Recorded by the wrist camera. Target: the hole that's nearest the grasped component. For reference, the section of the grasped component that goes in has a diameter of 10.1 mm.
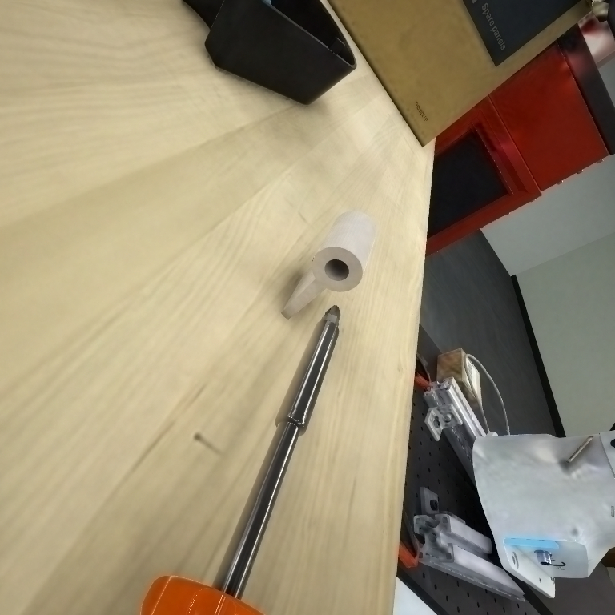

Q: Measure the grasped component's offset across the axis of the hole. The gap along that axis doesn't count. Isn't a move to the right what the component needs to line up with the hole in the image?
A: No
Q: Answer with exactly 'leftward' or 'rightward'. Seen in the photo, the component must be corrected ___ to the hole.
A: leftward
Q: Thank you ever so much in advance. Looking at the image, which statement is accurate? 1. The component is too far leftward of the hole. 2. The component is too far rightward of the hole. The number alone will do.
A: 2
